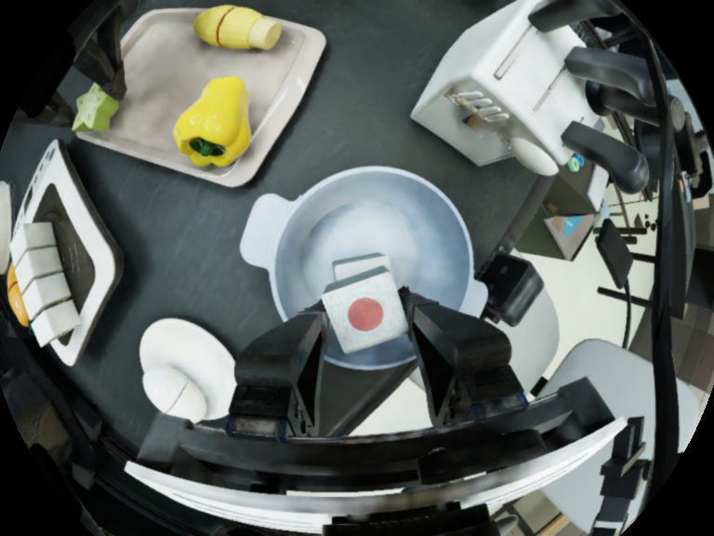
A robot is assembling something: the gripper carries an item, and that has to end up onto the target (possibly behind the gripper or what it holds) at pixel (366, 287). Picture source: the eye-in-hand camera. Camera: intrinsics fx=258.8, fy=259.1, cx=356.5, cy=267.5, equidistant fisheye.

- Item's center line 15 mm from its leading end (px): (366, 310)
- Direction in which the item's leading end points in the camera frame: [-0.02, -0.16, 0.99]
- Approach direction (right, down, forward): [-0.17, -0.16, 0.97]
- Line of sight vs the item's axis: 17.2°
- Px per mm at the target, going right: 1.5
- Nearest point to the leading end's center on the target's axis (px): (372, 293)
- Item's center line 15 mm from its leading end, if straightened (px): (370, 310)
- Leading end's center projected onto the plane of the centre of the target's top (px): (359, 295)

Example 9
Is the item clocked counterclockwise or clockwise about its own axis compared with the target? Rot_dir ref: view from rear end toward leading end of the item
Counterclockwise

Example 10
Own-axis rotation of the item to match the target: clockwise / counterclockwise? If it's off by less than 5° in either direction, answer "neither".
Clockwise

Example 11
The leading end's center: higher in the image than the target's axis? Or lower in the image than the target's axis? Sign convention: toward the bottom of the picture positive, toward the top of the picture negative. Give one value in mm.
+5.4

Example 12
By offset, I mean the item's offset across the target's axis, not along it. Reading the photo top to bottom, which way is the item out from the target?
Toward the bottom

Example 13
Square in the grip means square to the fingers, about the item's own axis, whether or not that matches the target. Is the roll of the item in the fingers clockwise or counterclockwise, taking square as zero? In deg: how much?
15.8° counterclockwise

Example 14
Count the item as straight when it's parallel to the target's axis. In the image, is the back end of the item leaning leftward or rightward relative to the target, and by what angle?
Leftward, 9.0°
